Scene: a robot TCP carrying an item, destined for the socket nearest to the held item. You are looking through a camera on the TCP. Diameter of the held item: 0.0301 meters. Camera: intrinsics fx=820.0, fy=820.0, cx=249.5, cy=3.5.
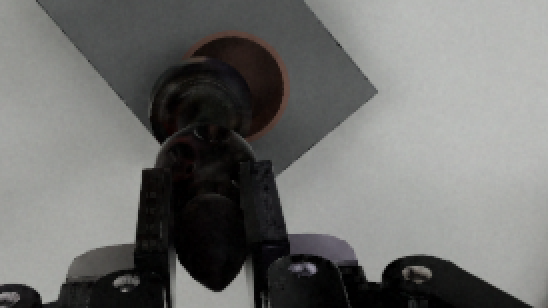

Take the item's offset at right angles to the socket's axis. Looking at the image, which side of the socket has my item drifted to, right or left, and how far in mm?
Left, 9.2 mm
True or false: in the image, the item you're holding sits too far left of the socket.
True
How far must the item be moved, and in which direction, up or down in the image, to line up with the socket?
3.8 mm up
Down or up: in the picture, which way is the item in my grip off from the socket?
down
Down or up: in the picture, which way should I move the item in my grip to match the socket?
up
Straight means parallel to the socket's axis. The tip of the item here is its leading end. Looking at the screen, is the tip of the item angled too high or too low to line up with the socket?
Too high
